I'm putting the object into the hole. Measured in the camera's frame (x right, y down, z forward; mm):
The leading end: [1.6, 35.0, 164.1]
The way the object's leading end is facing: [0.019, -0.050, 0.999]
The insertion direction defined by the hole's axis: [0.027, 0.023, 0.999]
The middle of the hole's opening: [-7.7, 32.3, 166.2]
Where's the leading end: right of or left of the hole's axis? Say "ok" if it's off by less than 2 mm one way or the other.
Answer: right
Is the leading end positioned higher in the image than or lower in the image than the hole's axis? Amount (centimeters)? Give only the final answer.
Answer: 0.27 cm lower
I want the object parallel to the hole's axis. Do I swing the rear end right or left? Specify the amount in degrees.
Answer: 0°
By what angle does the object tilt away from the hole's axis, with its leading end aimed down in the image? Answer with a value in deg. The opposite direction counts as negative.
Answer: -4
